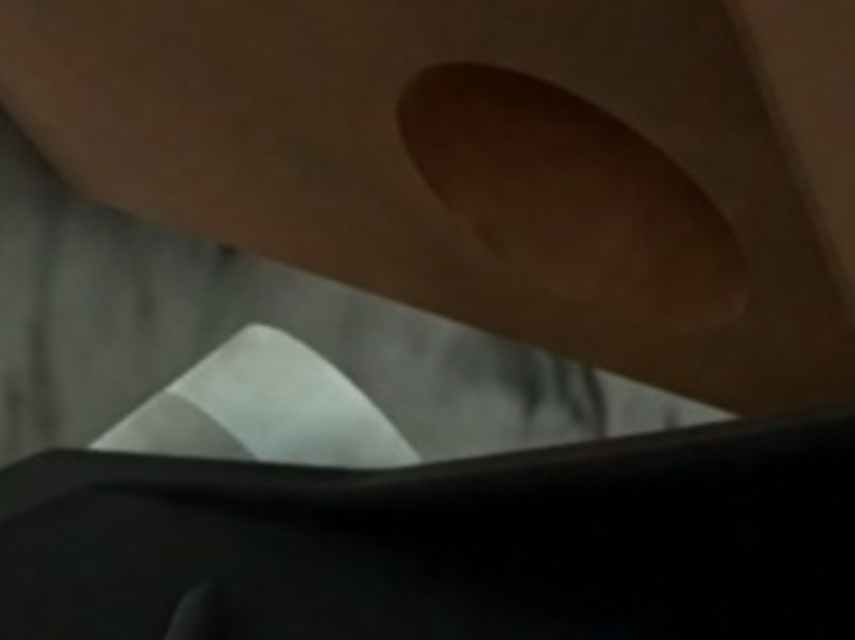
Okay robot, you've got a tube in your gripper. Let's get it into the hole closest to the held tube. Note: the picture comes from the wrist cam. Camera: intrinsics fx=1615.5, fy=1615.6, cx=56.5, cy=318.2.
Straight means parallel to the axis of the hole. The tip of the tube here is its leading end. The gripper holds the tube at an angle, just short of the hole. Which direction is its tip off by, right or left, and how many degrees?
Right, 13 degrees
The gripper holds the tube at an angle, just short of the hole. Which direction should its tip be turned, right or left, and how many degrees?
Left, 13 degrees
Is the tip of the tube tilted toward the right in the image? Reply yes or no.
yes
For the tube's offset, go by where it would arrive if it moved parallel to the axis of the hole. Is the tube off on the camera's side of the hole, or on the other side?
the other side
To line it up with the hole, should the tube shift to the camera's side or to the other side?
the camera's side
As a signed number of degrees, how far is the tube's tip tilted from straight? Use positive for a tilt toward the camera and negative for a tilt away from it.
-2°
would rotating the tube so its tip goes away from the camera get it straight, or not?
no
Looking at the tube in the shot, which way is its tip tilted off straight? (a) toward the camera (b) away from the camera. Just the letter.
b
